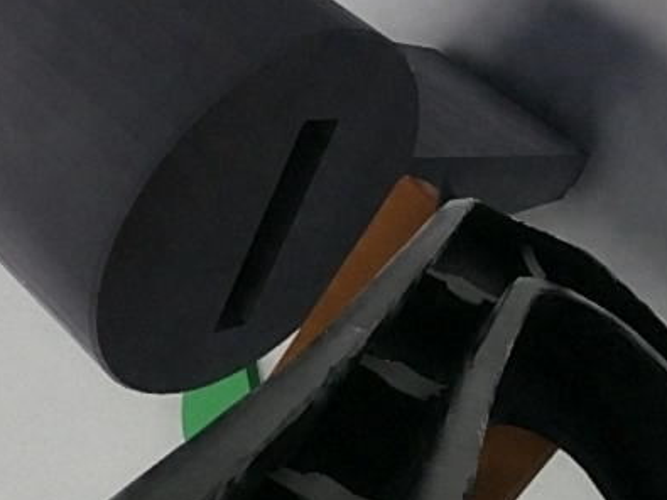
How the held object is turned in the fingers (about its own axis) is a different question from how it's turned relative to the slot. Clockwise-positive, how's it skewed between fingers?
+12°
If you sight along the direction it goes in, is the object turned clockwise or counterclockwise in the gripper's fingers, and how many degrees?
Clockwise, 12 degrees
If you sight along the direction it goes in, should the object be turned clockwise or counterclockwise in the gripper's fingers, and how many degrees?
Counterclockwise, 12 degrees
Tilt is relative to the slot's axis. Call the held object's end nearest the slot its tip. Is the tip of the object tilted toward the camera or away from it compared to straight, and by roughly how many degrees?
Away from the camera, 4°
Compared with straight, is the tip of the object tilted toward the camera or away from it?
The tip is tilted 4° away from the camera.
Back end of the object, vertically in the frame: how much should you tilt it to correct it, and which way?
3°, up
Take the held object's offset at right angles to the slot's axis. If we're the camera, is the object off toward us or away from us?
toward us
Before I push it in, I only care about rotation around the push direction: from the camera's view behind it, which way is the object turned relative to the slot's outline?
Clockwise
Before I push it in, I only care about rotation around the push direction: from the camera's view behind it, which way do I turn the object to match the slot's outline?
Counterclockwise
